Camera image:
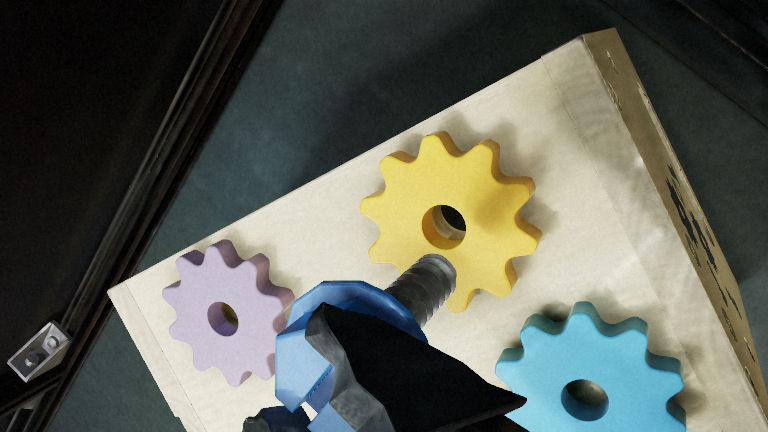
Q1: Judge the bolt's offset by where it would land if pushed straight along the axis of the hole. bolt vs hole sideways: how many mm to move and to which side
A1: 4.2 mm, left
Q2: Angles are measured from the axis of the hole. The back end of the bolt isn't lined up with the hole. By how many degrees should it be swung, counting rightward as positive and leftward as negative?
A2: +2.8°
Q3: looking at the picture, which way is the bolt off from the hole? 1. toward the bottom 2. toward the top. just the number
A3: 1
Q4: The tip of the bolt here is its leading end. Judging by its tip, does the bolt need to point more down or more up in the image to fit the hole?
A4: down
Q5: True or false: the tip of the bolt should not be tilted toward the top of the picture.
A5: True
